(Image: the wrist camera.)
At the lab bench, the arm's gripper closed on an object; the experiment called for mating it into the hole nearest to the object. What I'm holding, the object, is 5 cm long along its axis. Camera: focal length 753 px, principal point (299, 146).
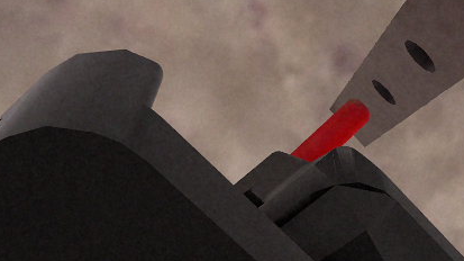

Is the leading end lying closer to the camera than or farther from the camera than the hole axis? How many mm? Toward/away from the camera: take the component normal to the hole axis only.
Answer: closer, 2.1 mm

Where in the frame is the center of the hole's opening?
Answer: (419, 56)

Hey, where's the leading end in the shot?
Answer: (364, 105)

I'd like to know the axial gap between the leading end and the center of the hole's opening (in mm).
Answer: 16.7 mm
